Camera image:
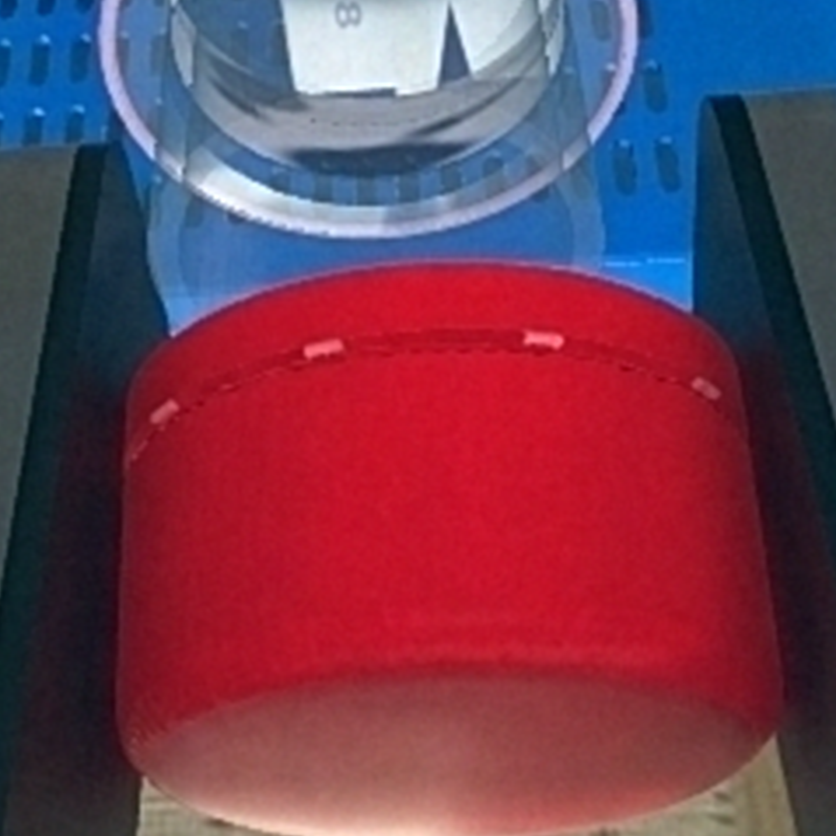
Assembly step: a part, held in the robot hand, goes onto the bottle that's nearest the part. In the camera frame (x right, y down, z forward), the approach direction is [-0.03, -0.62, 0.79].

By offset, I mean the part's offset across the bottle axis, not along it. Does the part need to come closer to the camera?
Yes.
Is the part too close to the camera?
No.
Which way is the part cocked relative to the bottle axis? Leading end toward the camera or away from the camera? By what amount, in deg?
Toward, 13°
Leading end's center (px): (433, 410)
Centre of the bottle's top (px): (376, 254)
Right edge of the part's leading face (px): (737, 397)
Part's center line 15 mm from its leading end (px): (449, 721)
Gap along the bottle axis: 0.0098 m
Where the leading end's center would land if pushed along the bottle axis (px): (423, 263)
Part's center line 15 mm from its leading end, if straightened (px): (451, 690)
